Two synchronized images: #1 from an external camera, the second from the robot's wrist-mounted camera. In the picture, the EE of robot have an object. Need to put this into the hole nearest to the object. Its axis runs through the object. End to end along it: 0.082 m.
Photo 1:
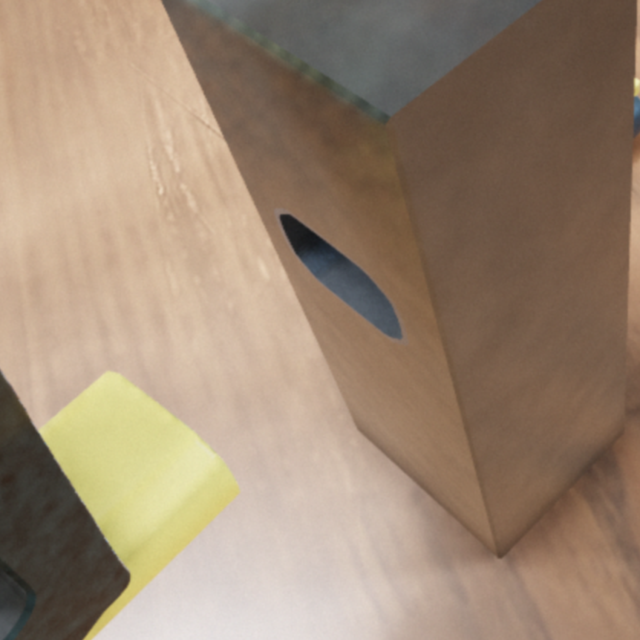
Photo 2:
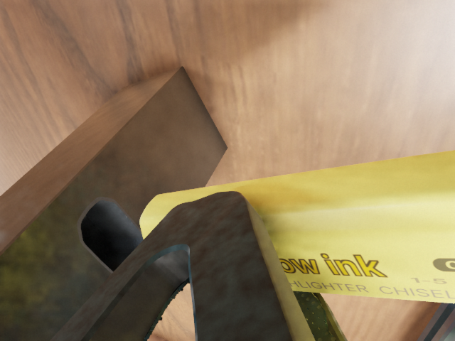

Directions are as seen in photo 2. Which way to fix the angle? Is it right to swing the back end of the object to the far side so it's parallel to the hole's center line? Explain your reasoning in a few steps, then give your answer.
If it were straight, the object would be seen about 48° from end-on
It's seen about 40° from end-on
Its back end leans 48 - 40 = 8° to the near side, so its leading end points to the far side
=> yes
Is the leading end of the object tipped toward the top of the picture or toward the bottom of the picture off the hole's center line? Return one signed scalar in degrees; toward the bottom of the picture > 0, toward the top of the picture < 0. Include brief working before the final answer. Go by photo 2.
Leading end at (178, 238)
50 mm back along its center line: (396, 232)
If it were straight, that would be at (407, 238)
The difference has a component of 5.8 px toward the top of the picture
At about 6.53 px/mm, that's 5.8 / 6.53 = 0.9 mm
Its back end leans asin(0.9 / 50) = 1° that way, so its leading end points toward the bottom of the picture
=> +1
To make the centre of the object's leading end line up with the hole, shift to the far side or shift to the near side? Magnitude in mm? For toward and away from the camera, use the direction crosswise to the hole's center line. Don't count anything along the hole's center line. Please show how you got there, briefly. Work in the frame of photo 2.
Photo 2: leading end at (178, 238), hole at (116, 239)
Photo 1: leading end at (173, 429), hole at (339, 276)
Let g be the gap along the axis, d the offset away from photo 2's camera, and s the offset downward in photo 2
s ≈ -0.1 mm
In photo 2 it looks 14.3 mm out along the axis: 0.62 g + 0.78 d = 14.3
In photo 1 it looks 29.0 mm out along the axis: 0.96 g + 0.26 d - 0.06 s = 29.0
Solving: g = 32.2 mm, d = -7.2 mm
=> 7.2 mm to the far side
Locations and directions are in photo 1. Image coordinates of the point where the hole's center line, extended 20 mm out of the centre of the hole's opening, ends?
(232, 364)
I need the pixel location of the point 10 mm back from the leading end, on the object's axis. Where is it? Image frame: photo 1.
(113, 485)
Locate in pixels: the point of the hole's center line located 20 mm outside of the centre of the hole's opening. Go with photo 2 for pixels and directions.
(163, 239)
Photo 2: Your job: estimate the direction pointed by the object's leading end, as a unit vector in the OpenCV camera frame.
[-0.74, 0.15, 0.65]
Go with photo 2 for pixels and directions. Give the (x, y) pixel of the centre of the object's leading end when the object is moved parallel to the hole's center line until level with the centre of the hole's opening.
(96, 238)
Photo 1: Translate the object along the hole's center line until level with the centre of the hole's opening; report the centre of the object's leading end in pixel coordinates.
(357, 276)
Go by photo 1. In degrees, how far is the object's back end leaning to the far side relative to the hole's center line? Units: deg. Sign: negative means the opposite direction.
-8
